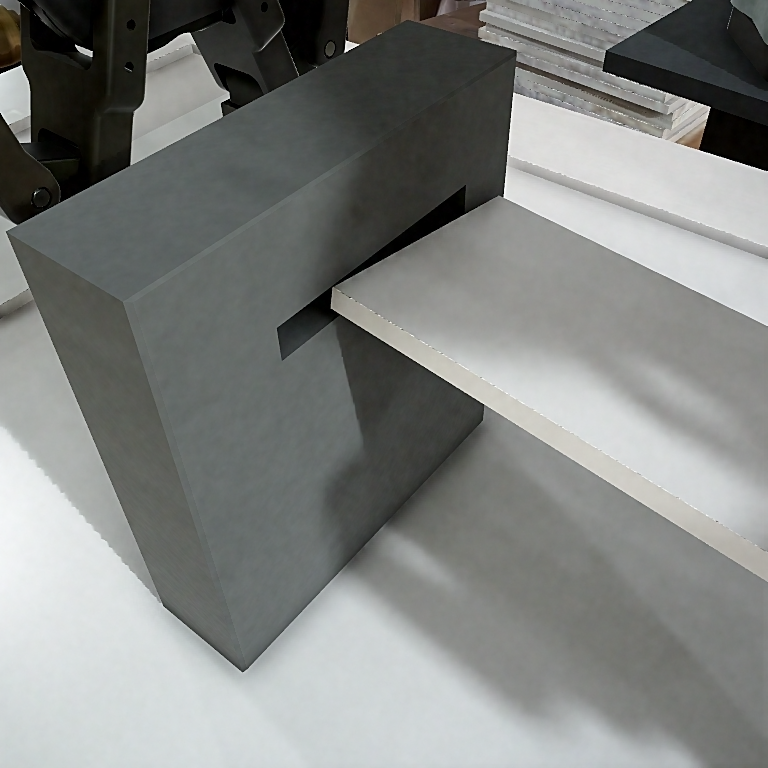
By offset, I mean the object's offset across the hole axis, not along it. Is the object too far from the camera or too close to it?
Too far from the camera, by 10 mm.

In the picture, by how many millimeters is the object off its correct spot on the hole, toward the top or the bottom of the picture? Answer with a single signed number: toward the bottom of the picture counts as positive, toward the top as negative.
-7 mm

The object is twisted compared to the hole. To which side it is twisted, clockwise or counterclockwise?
Clockwise

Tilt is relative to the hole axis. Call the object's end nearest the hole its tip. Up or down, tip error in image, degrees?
Up 4°

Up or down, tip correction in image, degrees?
Down 4°

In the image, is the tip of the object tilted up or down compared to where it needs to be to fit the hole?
up
